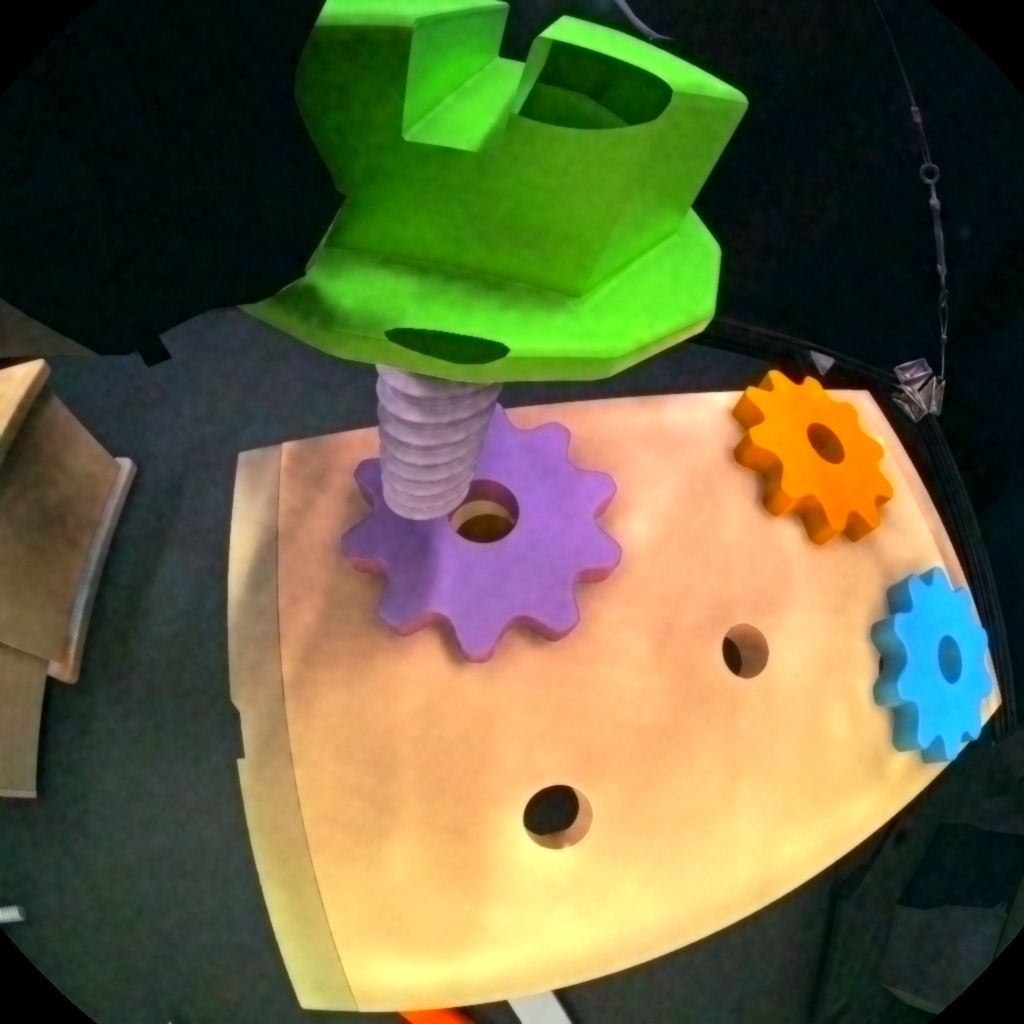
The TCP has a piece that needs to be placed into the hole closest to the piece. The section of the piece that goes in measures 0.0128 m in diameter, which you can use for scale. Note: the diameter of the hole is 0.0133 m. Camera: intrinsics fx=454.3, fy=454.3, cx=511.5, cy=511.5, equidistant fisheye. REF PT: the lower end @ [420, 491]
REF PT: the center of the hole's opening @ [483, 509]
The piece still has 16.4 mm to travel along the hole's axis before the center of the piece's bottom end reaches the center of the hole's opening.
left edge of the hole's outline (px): [447, 511]
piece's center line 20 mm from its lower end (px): [429, 413]
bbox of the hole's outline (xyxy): [447, 479, 519, 542]
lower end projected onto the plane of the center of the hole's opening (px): [429, 537]
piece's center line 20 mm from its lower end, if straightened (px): [405, 401]
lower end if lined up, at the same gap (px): [485, 459]
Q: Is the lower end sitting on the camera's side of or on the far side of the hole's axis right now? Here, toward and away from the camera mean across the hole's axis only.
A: camera's side
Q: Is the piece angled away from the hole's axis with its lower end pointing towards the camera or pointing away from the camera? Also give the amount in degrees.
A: 5 degrees away
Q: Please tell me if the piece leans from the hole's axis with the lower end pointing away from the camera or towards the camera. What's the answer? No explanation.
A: away
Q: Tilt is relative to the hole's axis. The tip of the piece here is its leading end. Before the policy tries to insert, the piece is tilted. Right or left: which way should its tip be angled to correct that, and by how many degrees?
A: Right, 8 degrees
